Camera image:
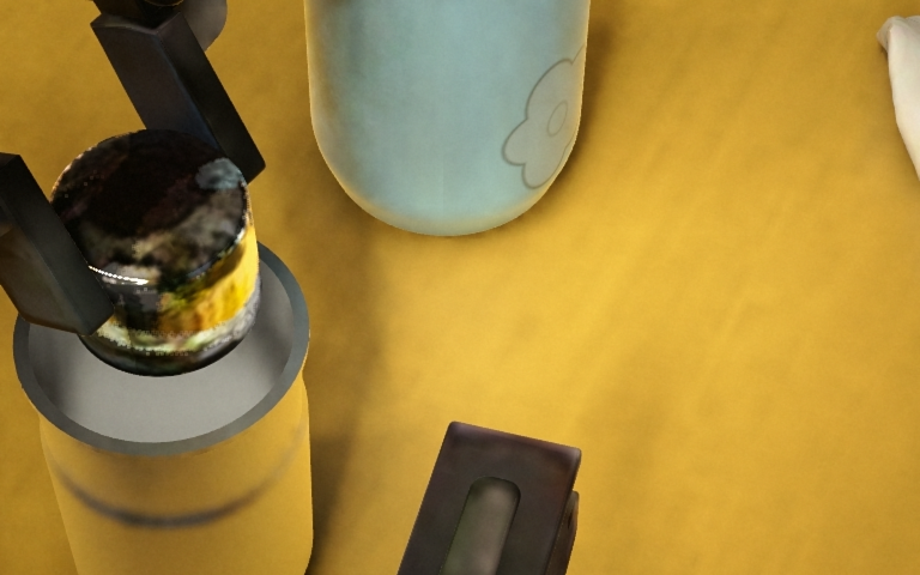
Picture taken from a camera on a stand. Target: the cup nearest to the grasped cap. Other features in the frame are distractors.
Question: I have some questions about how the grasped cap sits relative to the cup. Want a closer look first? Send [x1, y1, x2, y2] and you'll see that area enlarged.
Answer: [0, 25, 550, 575]
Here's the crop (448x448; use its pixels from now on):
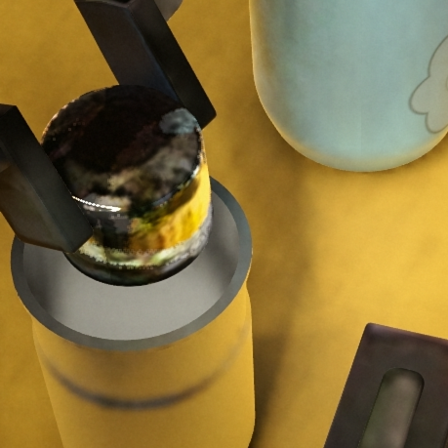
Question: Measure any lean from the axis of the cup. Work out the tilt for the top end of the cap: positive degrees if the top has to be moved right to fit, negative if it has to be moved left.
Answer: +2°
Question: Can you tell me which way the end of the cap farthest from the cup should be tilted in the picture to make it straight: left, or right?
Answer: Right
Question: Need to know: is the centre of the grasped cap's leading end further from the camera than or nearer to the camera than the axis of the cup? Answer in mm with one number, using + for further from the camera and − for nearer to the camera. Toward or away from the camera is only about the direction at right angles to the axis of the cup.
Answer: 3.3
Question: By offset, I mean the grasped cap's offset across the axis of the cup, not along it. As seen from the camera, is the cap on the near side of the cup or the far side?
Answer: far
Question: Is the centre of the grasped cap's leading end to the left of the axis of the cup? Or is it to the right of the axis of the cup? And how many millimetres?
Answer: Right, 2.0 mm
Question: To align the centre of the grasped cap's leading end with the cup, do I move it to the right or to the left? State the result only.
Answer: Left
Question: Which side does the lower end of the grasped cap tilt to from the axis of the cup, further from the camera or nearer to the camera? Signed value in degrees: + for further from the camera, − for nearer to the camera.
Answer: 2
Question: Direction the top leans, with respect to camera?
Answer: Toward the camera.
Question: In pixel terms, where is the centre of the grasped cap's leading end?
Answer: (135, 222)
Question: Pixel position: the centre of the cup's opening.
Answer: (132, 252)
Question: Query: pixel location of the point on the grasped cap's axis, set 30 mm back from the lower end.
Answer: (117, 145)
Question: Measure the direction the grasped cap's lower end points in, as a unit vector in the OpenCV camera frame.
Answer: [0.02, 0.57, 0.82]
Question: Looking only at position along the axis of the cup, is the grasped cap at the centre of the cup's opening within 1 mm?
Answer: No
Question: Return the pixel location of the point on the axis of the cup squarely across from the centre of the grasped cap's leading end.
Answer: (129, 234)
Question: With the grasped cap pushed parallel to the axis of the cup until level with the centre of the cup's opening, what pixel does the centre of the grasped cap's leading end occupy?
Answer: (138, 240)
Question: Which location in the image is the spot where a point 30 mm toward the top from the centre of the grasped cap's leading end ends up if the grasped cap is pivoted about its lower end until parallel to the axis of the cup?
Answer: (122, 141)
